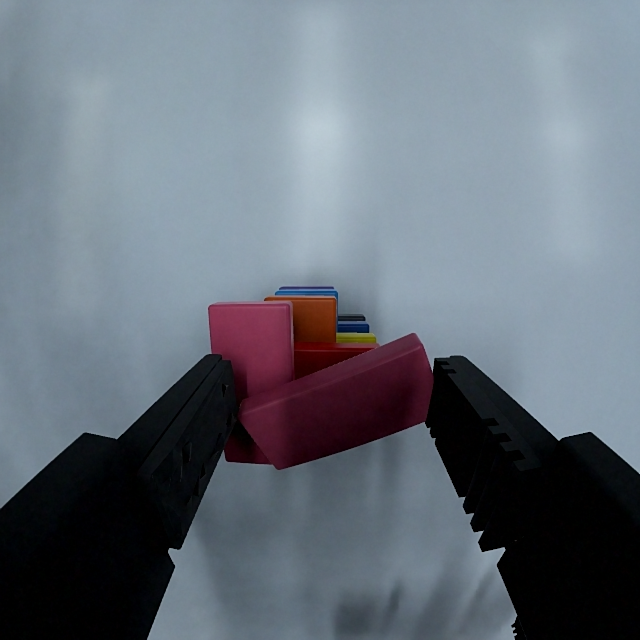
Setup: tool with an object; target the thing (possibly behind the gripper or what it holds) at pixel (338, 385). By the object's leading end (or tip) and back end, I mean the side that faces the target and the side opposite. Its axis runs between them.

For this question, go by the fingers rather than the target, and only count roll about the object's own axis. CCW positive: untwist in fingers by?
-25°
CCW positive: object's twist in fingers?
+25°
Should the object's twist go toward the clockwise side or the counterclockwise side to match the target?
clockwise
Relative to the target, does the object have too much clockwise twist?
No.
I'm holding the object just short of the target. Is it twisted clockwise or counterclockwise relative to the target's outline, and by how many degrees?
Counterclockwise, 26 degrees.
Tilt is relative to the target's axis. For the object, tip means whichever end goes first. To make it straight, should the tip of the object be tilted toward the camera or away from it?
The tip should be tilted 11° away from the camera.
